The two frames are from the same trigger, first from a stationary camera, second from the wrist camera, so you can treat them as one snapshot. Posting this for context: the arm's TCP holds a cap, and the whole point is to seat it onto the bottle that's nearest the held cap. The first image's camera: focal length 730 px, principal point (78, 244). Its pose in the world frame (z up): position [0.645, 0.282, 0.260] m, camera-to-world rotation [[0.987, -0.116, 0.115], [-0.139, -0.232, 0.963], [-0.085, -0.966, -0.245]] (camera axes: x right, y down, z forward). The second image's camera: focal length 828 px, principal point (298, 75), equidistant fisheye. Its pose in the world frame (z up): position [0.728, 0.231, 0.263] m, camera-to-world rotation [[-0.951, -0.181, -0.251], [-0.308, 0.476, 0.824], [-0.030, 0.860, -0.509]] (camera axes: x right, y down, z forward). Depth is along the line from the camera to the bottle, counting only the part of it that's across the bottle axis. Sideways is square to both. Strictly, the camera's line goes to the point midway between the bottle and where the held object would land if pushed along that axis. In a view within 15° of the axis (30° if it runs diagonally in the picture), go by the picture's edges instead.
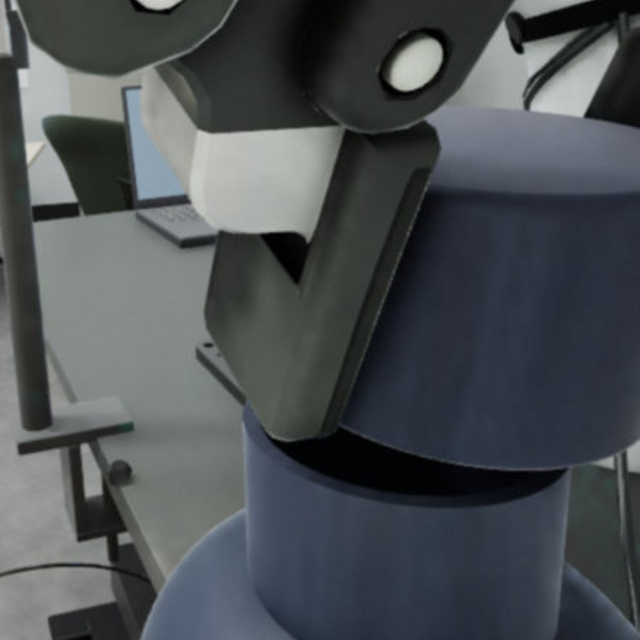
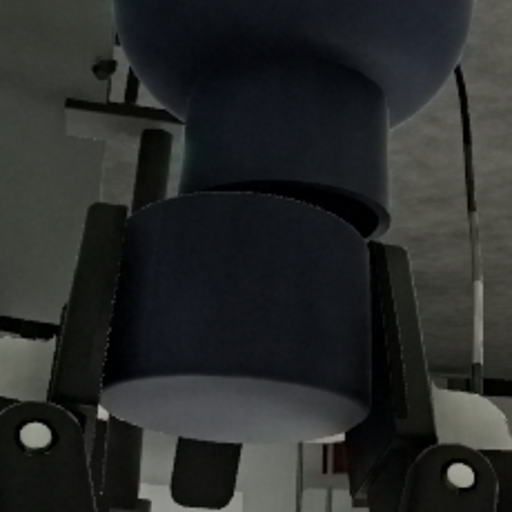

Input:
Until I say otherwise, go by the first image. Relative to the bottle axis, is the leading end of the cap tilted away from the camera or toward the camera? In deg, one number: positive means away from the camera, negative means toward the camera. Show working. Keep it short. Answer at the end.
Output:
If it were straight, the cap would be seen about 67° from end-on
It's seen about 62° from end-on
Its tail end leans 67 - 62 = 5° toward the camera, so its leading end points away from the camera
Final answer: 5

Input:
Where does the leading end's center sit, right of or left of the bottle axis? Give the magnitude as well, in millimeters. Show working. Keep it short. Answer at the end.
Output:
Leading end at (438, 363), bottle at (394, 419)
Gap along the axis ≈ 5.8 mm
Pushed straight on, it lands at (437, 406)
Its miss has a component of 42.4 px right
Scale that way ≈ 8.93 px/mm
Offset = 42.4 / 8.93 = 4.7 mm
Final answer: right, 4.7 mm

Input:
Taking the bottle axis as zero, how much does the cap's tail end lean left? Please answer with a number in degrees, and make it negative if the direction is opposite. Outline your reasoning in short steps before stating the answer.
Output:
Leading end at (438, 363)
20 mm back along its center line: (464, 209)
If it were straight, that would be at (444, 205)
The difference has a component of 19.2 px right
At about 9.75 px/mm, that's 19.2 / 9.75 = 2.0 mm
Its tail end leans asin(2.0 / 20) = 6° that way, so its leading end points left
Final answer: -6

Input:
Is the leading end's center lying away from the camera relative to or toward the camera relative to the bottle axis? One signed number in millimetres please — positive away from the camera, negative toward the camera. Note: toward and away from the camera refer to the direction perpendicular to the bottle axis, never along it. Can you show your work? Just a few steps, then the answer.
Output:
The first image: leading end at (438, 363), bottle at (394, 419)
The second image: leading end at (242, 252), bottle at (283, 222)
Let g be the gap along the axis, d the offset away from the first image's camera, and s the offset to the right in the first image
s ≈ 4.8 mm
In the first image it looks 7.3 mm out along the axis: 0.89 g + 0.46 d - 0.01 s = 7.3
In the second image it looks -6.7 mm across the axis (right is positive): -0.75 d - 0.66 s = -6.7
Solving: g = 5.8 mm, d = 4.7 mm
Final answer: 4.7
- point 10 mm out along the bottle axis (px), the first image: (396, 343)
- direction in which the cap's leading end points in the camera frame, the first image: [0.03, 0.93, 0.36]
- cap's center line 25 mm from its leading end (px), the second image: (233, 396)
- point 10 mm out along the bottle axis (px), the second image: (281, 278)
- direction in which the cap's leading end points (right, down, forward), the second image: [0.02, -0.79, 0.62]
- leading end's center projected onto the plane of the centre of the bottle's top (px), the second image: (243, 219)

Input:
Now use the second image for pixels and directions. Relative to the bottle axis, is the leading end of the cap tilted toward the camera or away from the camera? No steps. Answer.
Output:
away

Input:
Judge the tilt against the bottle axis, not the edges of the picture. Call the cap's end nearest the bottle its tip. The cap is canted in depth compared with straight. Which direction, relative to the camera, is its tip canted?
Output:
Away from the camera
